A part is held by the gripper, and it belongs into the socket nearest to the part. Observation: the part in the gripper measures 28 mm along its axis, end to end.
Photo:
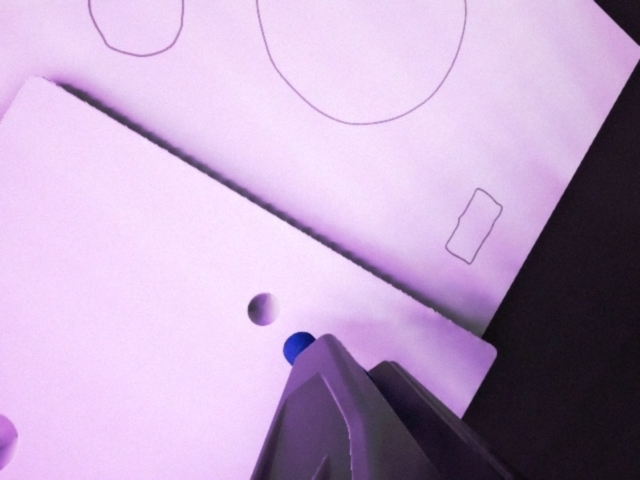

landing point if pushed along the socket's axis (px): (268, 315)
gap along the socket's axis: 26 mm
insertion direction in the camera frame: [-0.34, -0.17, 0.92]
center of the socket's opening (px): (264, 309)

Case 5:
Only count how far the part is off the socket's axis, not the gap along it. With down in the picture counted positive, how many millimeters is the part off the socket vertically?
2 mm

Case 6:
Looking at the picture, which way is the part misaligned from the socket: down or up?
Down
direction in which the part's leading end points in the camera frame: [-0.34, -0.17, 0.93]
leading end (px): (299, 347)
